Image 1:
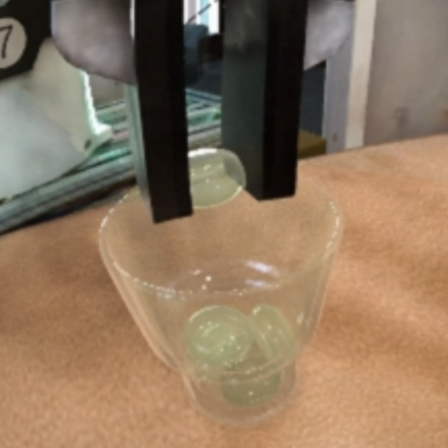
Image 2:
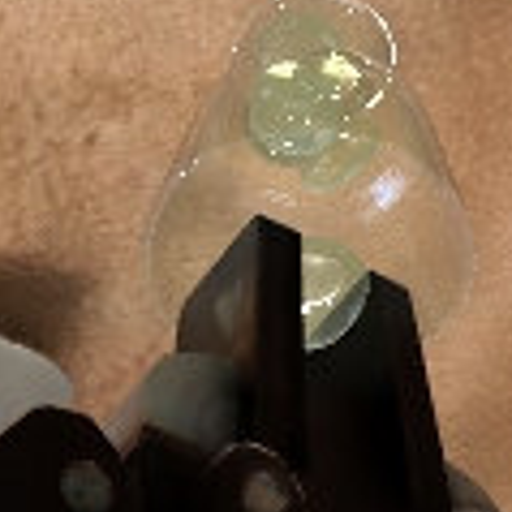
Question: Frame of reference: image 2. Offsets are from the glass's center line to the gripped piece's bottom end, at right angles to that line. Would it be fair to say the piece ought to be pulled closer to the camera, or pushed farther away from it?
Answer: pushed
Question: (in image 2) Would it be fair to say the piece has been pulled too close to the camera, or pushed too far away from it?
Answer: pulled
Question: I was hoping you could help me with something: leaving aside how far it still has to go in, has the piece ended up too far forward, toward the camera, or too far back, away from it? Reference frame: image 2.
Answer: forward
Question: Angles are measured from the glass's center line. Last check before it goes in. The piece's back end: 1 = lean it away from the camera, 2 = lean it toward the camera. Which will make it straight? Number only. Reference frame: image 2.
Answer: 1
